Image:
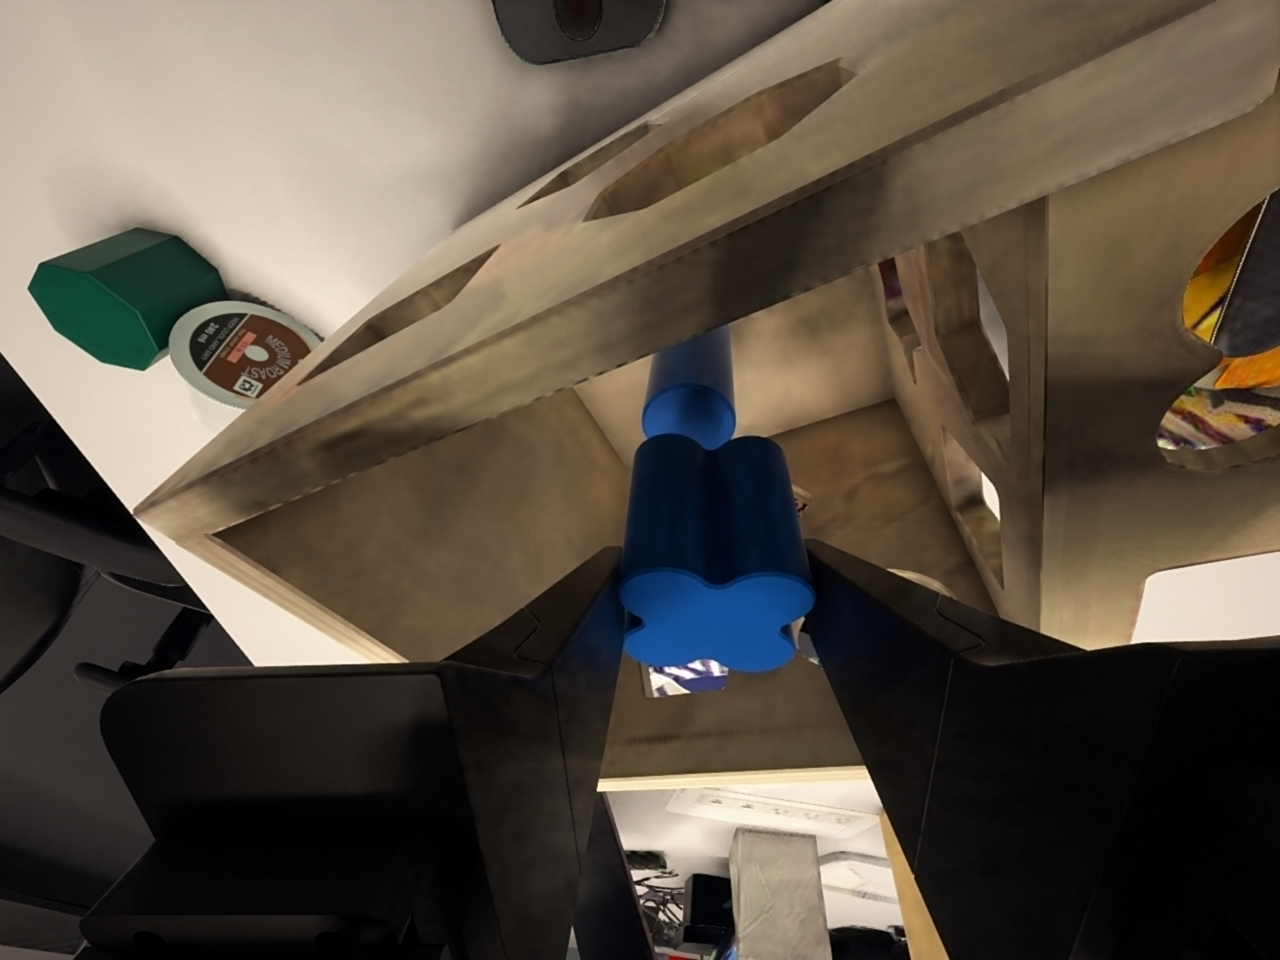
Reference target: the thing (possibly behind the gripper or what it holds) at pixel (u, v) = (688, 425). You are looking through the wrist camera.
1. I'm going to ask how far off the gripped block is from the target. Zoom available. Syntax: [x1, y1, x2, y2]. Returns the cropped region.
[450, 290, 850, 690]
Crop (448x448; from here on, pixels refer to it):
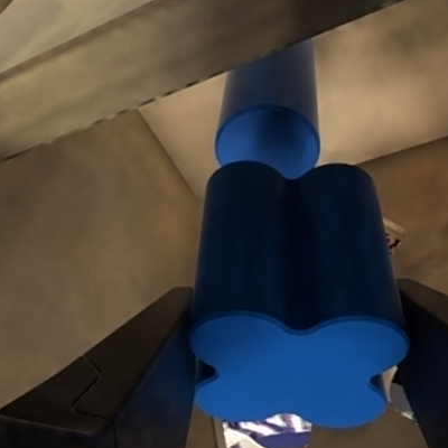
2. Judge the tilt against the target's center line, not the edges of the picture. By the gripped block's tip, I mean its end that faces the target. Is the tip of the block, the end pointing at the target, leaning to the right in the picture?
No
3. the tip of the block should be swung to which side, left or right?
right
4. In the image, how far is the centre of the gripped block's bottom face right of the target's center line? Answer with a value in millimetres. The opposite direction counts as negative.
+5.4
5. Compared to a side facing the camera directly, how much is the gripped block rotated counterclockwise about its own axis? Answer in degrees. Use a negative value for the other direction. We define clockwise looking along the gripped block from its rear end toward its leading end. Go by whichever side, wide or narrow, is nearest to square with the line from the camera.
-5
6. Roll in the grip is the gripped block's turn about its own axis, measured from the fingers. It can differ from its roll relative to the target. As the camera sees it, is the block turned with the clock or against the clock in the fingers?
with
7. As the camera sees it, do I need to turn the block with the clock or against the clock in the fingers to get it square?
against
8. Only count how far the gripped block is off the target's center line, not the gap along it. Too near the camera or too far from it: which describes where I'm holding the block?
Too near the camera.
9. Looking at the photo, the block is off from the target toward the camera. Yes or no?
Yes
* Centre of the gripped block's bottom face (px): (286, 223)
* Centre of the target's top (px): (266, 152)
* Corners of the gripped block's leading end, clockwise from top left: (204, 157), (383, 162), (355, 278), (209, 272)
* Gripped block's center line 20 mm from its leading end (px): (289, 292)
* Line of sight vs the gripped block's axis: 44°
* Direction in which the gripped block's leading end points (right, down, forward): [0.07, -0.68, 0.73]
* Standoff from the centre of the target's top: 31.1 mm
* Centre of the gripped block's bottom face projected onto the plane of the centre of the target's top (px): (287, 142)
